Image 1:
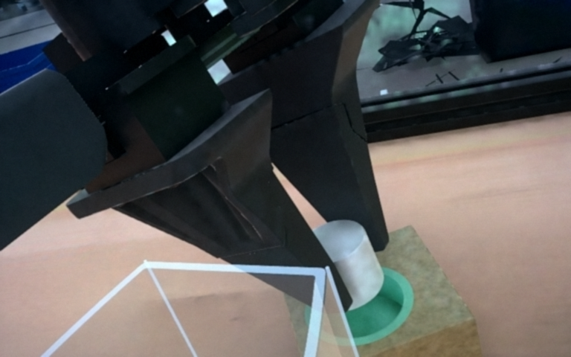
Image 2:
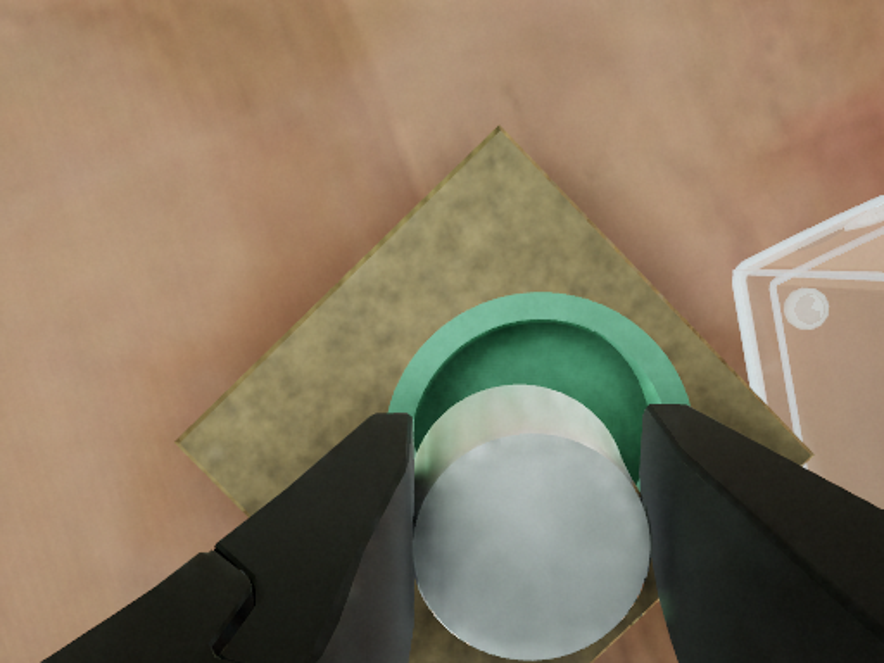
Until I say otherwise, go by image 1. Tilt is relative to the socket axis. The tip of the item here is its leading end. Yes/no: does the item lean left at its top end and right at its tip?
yes
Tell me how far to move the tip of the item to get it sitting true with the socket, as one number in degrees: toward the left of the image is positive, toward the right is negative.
4°
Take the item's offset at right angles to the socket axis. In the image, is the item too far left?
Yes
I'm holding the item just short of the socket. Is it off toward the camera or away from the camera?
It's off away from the camera.
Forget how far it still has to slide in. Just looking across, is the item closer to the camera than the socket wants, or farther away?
farther away
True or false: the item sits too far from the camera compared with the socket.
True
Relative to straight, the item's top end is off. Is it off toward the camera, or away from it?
away
